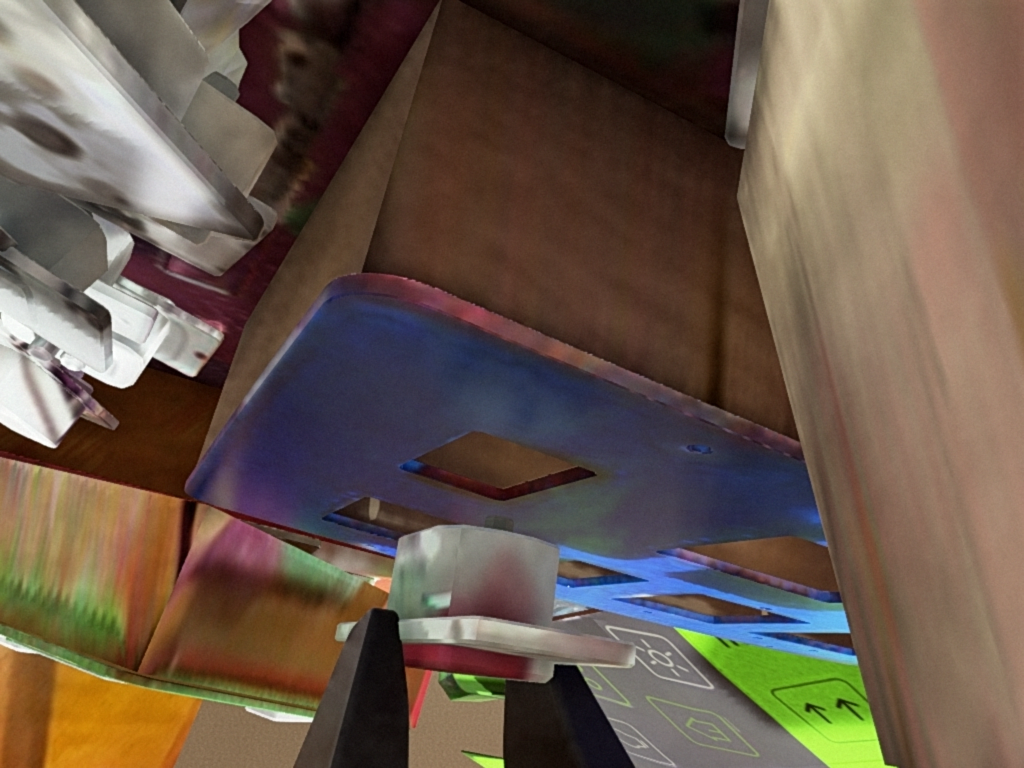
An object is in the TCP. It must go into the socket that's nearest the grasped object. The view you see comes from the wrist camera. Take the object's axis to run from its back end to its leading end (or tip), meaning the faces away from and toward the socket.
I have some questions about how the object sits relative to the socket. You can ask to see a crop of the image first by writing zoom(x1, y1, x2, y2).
zoom(360, 388, 740, 768)
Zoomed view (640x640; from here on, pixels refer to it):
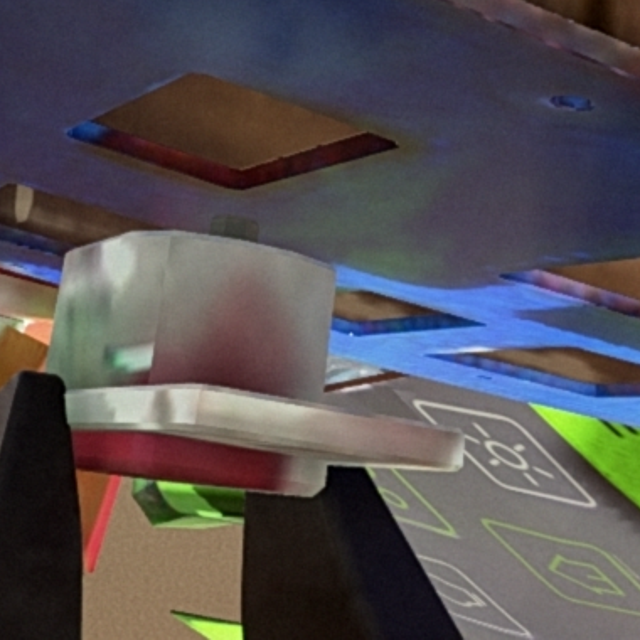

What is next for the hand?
Swing the object's back end 4° to the left, pivoting on its leading end. Move the object 1.7 mm nearer to the camera. Then slide it straight in.
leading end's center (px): (201, 228)
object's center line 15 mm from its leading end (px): (178, 398)
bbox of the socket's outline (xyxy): [61, 70, 404, 188]
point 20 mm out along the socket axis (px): (171, 355)
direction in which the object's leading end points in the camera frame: [0.12, -0.93, 0.36]
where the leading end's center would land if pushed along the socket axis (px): (219, 142)
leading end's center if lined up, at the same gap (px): (199, 225)
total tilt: 4°
